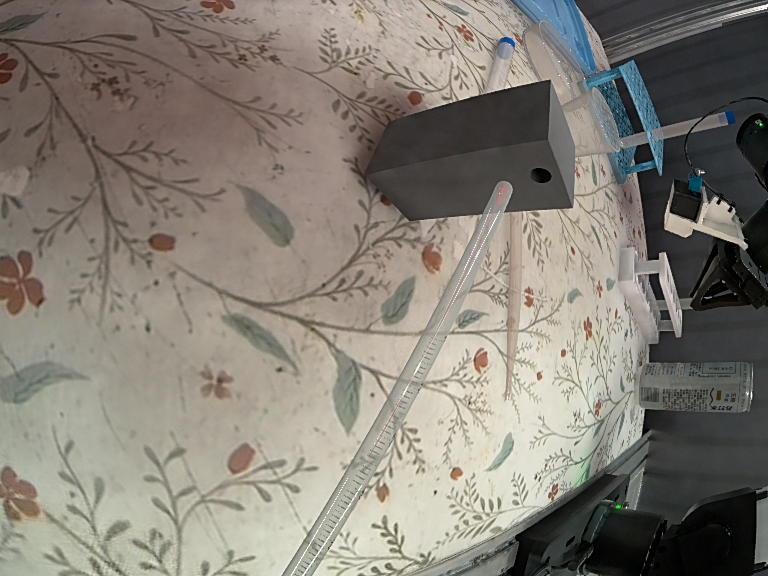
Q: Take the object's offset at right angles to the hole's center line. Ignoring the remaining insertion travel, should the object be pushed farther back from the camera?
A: No.
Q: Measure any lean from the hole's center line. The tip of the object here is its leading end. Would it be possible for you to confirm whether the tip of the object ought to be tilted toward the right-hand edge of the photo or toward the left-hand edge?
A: It ought to be tilted toward the left-hand edge.
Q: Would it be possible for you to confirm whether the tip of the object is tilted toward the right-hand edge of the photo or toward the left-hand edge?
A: It is tilted toward the right-hand edge.
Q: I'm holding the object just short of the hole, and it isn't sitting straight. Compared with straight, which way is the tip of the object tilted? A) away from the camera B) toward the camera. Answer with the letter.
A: A
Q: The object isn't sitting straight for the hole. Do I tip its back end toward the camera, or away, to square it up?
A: Away
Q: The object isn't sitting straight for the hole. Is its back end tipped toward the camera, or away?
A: Toward
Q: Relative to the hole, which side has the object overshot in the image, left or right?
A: Left
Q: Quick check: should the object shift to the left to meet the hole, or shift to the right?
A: It should shift to the right.
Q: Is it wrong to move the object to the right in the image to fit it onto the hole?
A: No
